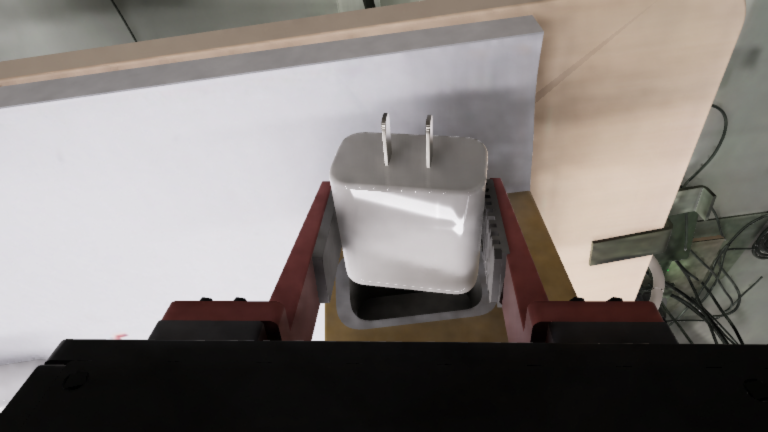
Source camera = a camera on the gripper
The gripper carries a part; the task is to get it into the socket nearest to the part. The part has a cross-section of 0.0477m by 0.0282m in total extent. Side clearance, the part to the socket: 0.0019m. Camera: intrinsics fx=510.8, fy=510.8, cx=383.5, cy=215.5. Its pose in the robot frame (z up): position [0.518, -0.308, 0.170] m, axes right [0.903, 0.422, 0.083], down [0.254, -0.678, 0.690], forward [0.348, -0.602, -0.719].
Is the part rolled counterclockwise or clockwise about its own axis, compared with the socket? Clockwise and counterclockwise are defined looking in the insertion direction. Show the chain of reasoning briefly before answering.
Across its leading end, its midline runs from [352, 257] to [476, 269]
Matched to the socket, that would run from [350, 270] to [475, 256]
So it's rolled about 15° clockwise
Answer: clockwise
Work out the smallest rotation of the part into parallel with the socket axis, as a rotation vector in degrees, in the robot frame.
[0, 0, 1]
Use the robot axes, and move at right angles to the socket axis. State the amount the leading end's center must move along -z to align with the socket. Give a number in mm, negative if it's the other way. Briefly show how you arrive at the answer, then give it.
Move right ≈ -0.2 mm, along [0.87, 0.49, 0.08]
Move farther from the camera ≈ 3.5 mm, along [0.07, 0.04, -1.00]
z: -0.2 × 0.08 + 3.5 × -1.0 = -3.5 mm
Answer: 3.5
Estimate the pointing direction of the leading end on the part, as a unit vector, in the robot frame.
[0.48, -0.87, 0.01]
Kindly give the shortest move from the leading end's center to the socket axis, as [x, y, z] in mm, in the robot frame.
[0.1, 0.0, -3.5]
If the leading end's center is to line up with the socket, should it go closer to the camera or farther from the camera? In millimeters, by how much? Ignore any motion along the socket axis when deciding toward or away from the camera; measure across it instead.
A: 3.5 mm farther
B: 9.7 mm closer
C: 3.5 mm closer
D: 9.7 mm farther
A
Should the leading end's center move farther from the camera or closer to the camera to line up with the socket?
farther
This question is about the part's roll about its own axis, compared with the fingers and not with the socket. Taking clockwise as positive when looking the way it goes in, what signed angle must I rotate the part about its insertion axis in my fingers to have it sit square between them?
-8°
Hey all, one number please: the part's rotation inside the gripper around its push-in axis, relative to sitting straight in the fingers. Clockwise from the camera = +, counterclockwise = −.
8°
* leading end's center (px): [413, 263]
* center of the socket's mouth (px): [413, 281]
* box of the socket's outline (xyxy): [349, 247, 481, 320]
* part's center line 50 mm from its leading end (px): [408, 155]
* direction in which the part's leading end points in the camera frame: [0.07, 0.72, 0.69]
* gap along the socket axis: 15.5 mm
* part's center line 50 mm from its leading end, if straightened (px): [407, 156]
